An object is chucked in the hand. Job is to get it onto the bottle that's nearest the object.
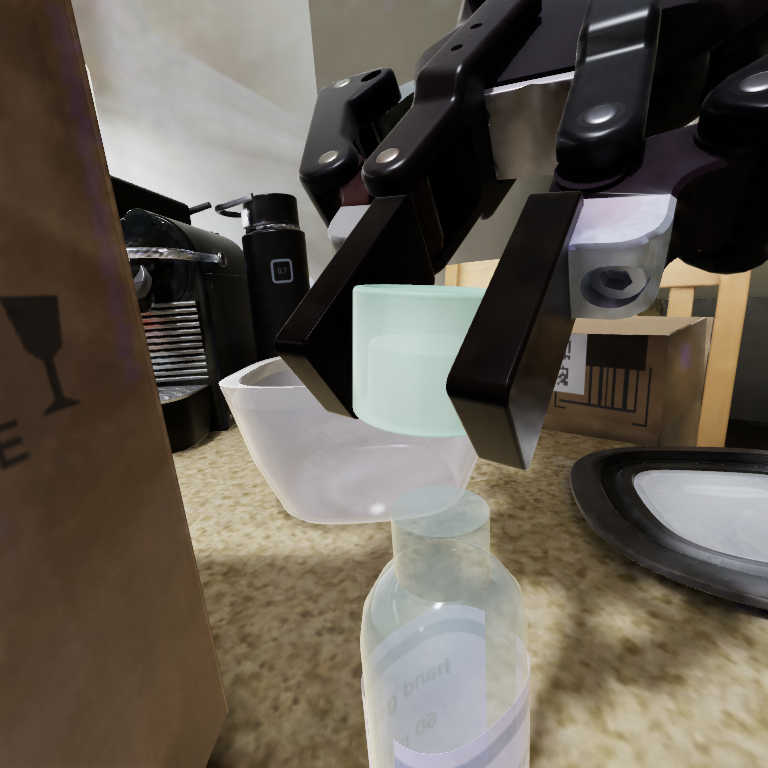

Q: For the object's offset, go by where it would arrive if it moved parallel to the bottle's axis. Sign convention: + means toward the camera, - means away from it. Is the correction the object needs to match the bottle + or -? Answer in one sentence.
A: The correction is -.
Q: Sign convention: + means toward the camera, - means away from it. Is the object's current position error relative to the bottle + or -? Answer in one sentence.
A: The error is +.
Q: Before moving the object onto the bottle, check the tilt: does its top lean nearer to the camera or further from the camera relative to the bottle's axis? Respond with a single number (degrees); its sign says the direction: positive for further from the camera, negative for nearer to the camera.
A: -2
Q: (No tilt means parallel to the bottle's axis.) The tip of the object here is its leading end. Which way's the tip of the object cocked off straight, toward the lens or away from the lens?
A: Away
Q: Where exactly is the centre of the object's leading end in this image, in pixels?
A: (424, 411)
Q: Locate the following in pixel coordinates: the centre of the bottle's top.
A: (439, 508)
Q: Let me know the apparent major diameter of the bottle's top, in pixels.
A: 99
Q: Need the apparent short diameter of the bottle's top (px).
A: 52
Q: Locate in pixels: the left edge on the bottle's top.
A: (389, 509)
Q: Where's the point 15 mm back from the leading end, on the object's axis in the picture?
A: (429, 322)
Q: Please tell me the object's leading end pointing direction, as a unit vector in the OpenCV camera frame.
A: [-0.03, 0.96, 0.27]
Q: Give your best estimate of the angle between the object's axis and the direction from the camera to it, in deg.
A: 71
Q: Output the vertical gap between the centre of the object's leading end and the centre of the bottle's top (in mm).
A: 21.3
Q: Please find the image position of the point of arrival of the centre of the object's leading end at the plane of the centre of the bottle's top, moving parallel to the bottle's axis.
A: (430, 523)
